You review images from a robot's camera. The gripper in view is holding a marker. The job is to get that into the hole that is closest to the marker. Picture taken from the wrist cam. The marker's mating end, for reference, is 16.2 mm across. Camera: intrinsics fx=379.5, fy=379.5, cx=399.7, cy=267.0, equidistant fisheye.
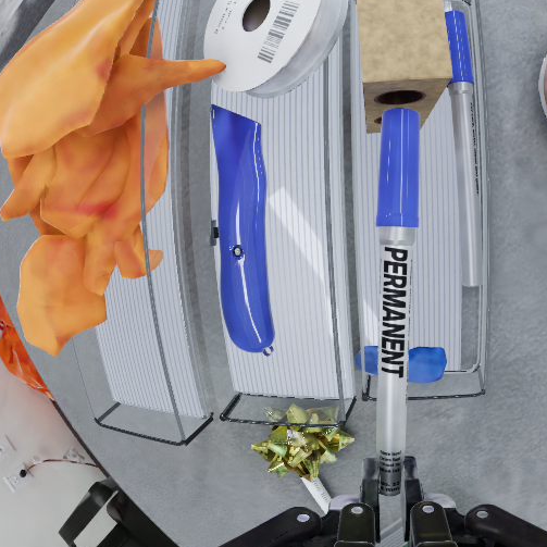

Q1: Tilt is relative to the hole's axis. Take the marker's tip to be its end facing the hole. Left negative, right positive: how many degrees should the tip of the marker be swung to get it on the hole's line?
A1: -7°
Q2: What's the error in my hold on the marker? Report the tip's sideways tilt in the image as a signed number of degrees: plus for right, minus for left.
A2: 7°
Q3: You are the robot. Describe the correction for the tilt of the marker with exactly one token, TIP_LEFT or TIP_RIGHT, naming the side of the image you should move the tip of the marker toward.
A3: TIP_LEFT
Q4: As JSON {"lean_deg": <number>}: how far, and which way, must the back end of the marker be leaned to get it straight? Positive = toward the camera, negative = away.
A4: {"lean_deg": -6}
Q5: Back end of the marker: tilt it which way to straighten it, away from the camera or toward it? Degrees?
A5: Away from the camera, 6°
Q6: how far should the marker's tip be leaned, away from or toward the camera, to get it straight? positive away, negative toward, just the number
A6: -6°
